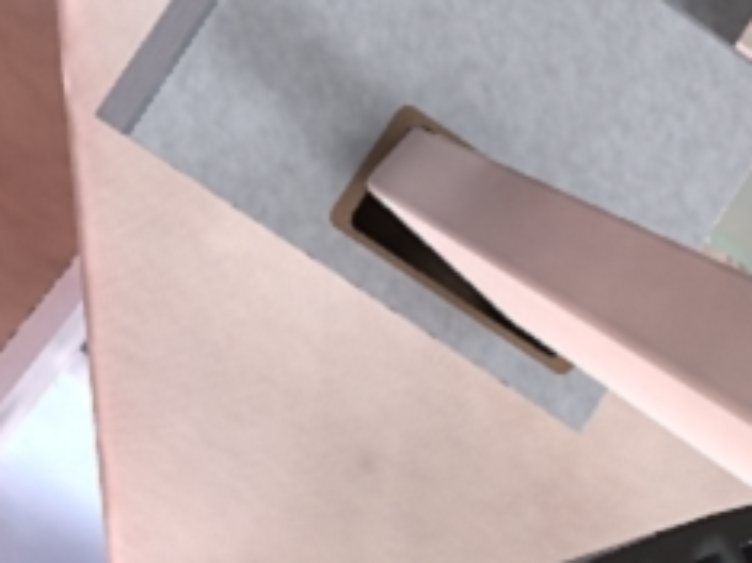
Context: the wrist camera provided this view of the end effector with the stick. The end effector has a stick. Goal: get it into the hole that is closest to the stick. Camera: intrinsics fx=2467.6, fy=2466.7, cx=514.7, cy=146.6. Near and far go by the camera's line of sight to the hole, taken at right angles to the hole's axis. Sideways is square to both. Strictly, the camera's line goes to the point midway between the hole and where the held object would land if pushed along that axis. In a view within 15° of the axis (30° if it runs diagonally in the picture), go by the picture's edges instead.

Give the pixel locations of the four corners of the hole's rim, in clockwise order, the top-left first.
[414, 118], [621, 259], [555, 361], [345, 223]

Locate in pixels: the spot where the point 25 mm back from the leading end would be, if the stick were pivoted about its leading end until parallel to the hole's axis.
[522, 249]

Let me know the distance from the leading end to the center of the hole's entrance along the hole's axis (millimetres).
1.3 mm

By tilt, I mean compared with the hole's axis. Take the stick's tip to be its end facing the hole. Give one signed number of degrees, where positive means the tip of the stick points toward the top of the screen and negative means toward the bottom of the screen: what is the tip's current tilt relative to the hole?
2

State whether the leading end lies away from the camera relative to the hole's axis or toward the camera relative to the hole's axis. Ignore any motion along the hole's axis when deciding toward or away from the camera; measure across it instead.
Toward

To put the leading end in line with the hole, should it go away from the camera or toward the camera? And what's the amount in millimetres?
Away, 3.3 mm

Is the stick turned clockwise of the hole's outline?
Yes.

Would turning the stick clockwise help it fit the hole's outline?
No.

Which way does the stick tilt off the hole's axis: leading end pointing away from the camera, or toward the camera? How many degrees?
0 deg

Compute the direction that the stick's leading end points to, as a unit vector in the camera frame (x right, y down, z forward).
[-0.25, -0.10, 0.96]

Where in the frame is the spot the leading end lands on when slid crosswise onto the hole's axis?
[488, 242]

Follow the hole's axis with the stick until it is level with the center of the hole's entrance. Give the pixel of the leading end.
[465, 224]

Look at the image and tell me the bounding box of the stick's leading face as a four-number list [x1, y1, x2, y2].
[362, 122, 571, 326]

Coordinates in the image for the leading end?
[468, 225]

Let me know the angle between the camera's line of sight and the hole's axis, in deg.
16 deg

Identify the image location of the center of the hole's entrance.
[485, 241]
